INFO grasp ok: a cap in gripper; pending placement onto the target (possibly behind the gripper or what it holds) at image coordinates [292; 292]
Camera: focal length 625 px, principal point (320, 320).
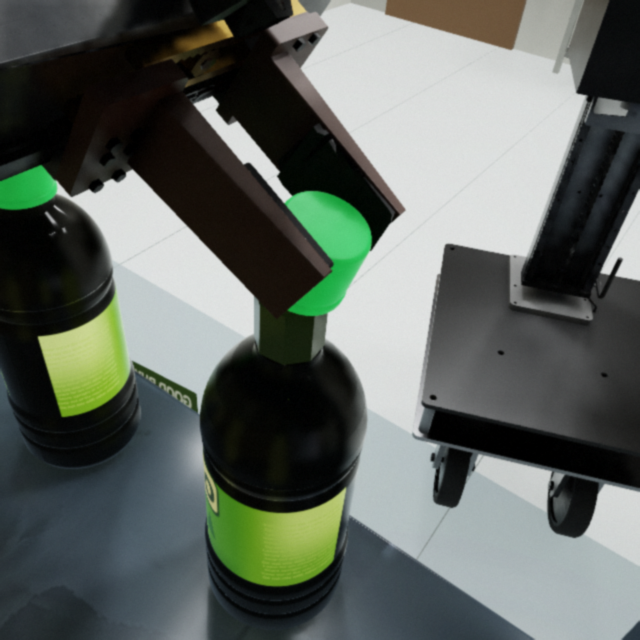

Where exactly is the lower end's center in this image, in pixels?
(300, 277)

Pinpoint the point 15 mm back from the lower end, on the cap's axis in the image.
(316, 246)

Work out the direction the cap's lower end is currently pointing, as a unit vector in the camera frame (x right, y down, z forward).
[-0.35, 0.57, 0.74]

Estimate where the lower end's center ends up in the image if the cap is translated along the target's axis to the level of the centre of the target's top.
(299, 294)

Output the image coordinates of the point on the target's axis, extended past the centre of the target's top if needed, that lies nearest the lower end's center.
(293, 276)

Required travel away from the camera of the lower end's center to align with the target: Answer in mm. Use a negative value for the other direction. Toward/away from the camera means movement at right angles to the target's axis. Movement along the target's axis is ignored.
1

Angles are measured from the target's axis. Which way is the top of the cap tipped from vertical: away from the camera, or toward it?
toward

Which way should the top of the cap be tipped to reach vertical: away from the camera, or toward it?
away

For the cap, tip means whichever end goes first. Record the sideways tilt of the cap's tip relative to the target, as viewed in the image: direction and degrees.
Left, 16°
